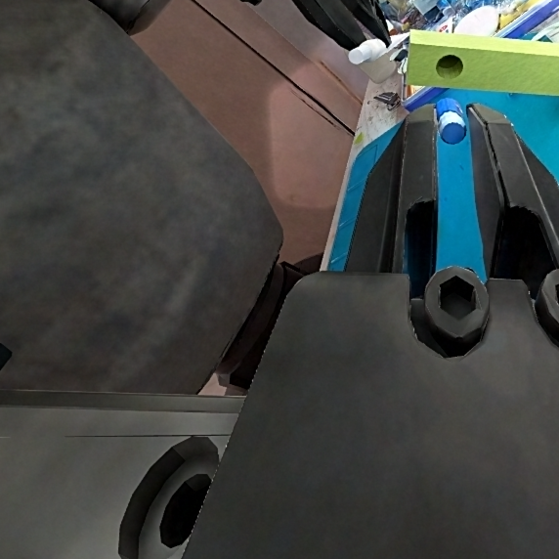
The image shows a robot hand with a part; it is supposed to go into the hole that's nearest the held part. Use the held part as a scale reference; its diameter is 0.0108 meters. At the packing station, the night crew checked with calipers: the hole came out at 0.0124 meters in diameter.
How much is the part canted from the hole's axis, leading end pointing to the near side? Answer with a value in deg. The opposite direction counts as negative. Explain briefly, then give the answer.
If it were straight, the part would be seen about 35° from end-on
It's seen about 22° from end-on
Its tail end leans 35 - 22 = 13° to the near side, so its leading end points to the far side
Answer: -13

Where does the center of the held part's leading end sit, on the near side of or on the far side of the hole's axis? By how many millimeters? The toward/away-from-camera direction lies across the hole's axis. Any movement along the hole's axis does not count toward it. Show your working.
Leading end at [447, 111], hole at [449, 67]
Gap along the axis ≈ 27.7 mm
Pushed straight in, it lands at [440, 76]
Its miss has a component of 7.4 px to the far side
Scale that way ≈ 1.93 px/mm
Offset = 7.4 / 1.93 = 3.8 mm
Answer: Far side, 3.8 mm

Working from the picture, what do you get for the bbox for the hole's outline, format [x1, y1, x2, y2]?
[435, 54, 463, 79]

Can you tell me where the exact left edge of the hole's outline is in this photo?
[436, 70]

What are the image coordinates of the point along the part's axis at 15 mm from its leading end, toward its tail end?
[451, 127]

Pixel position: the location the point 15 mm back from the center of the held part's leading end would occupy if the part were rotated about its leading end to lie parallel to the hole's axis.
[451, 136]

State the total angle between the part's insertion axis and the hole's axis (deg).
13°
